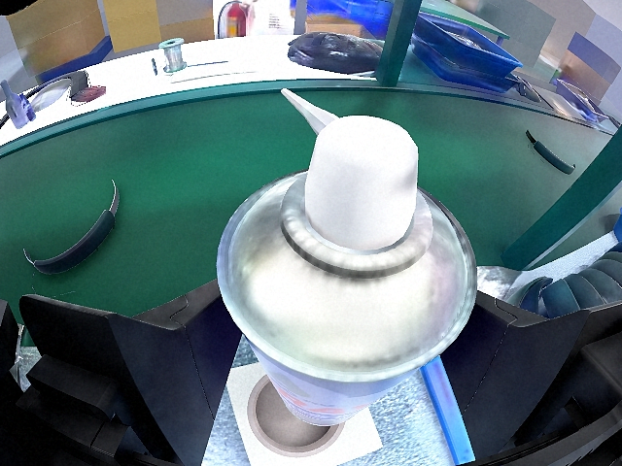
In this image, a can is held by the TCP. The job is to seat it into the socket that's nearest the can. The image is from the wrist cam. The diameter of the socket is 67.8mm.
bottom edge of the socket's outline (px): [297, 452]
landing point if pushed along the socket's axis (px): [322, 383]

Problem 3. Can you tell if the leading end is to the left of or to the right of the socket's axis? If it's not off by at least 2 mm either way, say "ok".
right

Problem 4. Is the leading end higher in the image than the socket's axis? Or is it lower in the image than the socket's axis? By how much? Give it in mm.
higher, 22.7 mm

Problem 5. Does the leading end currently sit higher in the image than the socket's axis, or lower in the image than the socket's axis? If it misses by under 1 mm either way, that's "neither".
higher
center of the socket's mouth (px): [297, 411]
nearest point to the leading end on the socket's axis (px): [298, 412]

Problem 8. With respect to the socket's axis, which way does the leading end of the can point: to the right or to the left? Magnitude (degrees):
right, 5.7°

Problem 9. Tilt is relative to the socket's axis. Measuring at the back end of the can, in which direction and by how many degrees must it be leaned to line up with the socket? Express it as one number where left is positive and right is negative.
-5.7°
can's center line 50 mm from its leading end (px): [328, 365]

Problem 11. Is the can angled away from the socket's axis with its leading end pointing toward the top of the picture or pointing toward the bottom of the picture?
down
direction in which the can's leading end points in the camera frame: [0.00, 0.66, 0.75]
